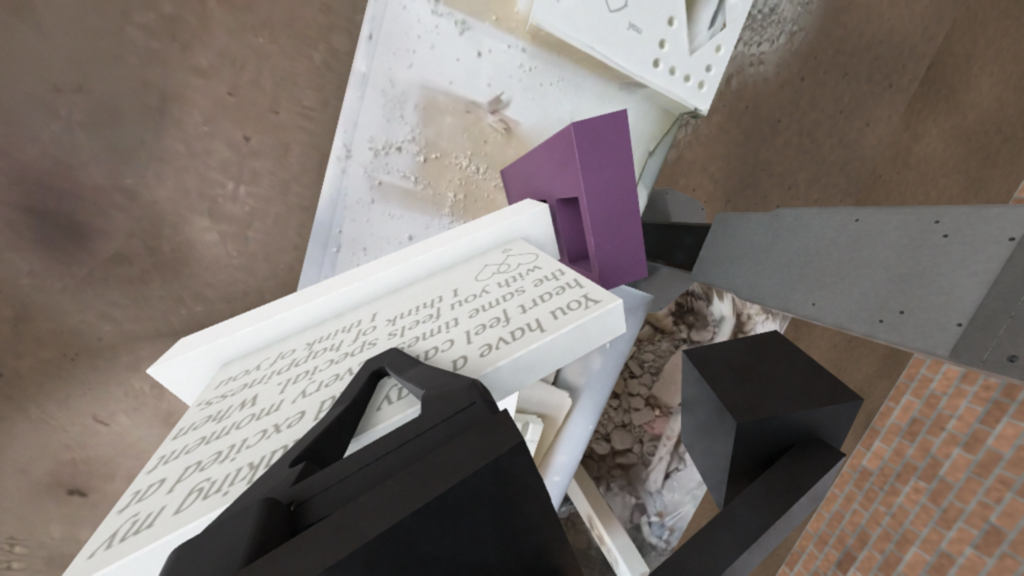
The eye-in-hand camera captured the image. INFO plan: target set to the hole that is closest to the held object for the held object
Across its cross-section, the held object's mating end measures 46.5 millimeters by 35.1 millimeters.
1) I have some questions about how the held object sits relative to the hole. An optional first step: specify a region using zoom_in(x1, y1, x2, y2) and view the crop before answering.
zoom_in(370, 120, 640, 390)
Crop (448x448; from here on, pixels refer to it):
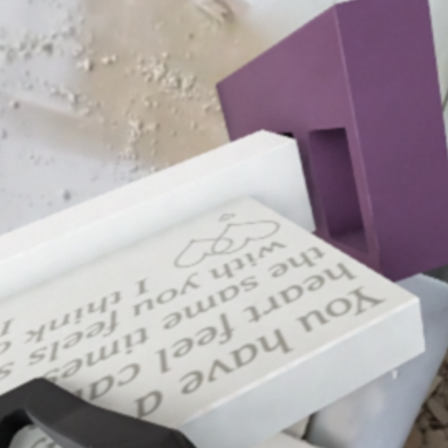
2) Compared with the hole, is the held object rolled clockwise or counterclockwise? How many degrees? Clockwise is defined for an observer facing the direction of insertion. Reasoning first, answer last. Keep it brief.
Across its leading end, its midline runs from (278,133) to (299,221)
Matched to the hole, that would run from (274,133) to (303,222)
So it's rolled about 11° clockwise
So: Clockwise, 11°
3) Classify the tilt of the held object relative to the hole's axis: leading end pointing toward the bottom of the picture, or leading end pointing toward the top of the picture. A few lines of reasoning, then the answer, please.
Leading end at (289,179)
50 mm back along its center line: (198,218)
If it were straight, that would be at (193,208)
The difference has a component of 11.2 px toward the bottom of the picture
At about 2.12 px/mm, that's 11.2 / 2.12 = 5.3 mm
Its back end leans asin(5.3 / 50) = 6° that way, so its leading end points toward the top of the picture
So: Up
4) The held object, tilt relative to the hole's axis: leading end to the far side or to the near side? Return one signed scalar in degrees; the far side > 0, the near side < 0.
5
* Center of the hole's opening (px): (291,180)
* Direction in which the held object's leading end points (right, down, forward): [0.89, -0.42, 0.21]
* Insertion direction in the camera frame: [0.94, -0.31, 0.14]
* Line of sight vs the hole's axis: 73°
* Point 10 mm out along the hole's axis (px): (273,186)
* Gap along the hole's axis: 5.8 mm
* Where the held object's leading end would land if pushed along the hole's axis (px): (300,176)
